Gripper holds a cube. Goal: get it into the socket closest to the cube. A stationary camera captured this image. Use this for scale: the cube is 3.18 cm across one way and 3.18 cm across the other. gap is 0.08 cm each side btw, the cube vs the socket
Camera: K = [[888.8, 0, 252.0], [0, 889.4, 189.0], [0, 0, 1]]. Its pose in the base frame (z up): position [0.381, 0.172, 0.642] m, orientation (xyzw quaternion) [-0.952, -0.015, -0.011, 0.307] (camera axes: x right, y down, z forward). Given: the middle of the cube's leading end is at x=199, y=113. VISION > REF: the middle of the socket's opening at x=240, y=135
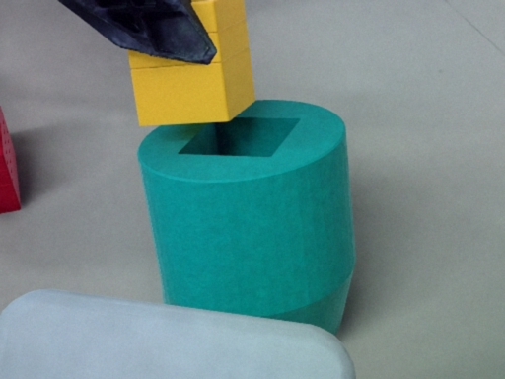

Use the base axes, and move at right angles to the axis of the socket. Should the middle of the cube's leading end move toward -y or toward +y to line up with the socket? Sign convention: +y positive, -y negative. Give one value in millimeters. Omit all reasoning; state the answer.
-3
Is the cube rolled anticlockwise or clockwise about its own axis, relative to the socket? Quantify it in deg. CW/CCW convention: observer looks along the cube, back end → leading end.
Anticlockwise, 5°
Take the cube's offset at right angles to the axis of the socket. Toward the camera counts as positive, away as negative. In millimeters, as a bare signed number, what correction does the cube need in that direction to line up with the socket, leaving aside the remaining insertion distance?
5
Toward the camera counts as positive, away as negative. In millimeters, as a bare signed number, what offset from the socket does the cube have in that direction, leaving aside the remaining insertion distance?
-5
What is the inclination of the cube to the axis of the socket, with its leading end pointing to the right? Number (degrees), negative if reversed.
-1
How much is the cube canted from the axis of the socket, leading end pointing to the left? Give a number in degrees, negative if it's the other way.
1
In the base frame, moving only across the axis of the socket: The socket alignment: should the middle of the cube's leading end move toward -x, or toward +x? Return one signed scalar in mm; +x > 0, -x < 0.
13
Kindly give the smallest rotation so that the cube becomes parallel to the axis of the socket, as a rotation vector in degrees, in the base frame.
[8, 1, 1]
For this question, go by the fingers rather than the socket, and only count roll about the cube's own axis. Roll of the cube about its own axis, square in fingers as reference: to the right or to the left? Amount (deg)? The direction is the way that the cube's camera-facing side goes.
Left, 1°
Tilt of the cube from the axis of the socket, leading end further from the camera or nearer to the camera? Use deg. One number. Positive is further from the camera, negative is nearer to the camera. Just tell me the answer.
-8
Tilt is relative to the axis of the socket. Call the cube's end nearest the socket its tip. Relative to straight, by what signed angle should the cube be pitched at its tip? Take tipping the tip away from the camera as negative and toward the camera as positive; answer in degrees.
-8°
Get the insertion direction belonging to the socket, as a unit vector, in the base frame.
[0.15, -0.48, -0.86]
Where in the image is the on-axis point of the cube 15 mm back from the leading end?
x=193, y=69
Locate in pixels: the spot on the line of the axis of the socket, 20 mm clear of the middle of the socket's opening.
x=233, y=80
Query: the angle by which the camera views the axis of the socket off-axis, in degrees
69°
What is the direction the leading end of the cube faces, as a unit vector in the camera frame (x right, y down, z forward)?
[0.12, 0.95, 0.28]
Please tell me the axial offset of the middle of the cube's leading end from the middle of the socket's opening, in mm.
8 mm
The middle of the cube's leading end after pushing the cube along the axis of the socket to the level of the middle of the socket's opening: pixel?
x=202, y=135
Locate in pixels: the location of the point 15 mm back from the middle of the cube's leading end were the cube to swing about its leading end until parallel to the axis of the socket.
x=192, y=71
